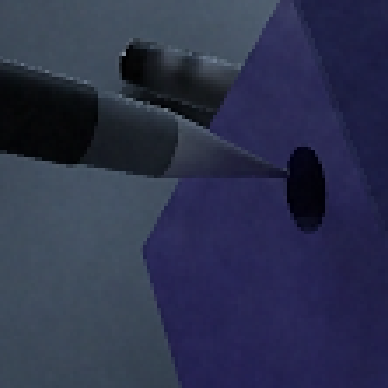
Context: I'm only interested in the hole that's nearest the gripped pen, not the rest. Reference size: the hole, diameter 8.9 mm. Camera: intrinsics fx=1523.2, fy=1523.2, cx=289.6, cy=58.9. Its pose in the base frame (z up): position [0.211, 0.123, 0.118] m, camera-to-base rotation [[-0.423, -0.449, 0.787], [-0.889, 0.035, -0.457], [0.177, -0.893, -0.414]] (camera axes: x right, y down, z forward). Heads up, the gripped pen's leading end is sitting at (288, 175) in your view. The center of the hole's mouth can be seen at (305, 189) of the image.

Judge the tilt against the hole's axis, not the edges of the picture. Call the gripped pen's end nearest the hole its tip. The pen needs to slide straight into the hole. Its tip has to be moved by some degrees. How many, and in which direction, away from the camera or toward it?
5 degrees, toward the camera.
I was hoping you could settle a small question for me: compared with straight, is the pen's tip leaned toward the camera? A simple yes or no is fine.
No
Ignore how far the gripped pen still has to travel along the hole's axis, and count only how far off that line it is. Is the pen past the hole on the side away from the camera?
Yes
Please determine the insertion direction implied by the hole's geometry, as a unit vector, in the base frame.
[0.00, -1.00, 0.00]
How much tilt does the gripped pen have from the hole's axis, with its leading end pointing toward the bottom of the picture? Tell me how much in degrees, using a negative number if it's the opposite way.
15
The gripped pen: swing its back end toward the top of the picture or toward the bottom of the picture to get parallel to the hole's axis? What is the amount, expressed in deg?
down, 15°
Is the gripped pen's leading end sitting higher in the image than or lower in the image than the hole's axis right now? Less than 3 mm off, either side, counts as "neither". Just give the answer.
neither
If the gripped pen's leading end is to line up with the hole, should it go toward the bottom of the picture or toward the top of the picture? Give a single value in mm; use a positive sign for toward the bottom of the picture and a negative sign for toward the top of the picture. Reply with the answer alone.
2
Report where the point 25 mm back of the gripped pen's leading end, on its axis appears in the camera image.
(69, 122)
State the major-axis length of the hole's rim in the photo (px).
88 px
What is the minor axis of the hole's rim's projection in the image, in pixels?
40 px
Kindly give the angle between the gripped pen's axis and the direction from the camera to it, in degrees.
59°
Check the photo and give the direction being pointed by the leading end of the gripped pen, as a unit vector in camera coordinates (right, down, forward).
[0.83, 0.24, 0.50]
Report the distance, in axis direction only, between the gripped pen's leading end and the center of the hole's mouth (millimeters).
0 mm
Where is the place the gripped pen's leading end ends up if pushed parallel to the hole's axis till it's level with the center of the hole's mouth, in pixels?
(291, 174)
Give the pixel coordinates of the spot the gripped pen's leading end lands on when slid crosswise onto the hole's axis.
(302, 189)
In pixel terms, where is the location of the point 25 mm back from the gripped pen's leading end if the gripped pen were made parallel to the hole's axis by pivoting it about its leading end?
(56, 193)
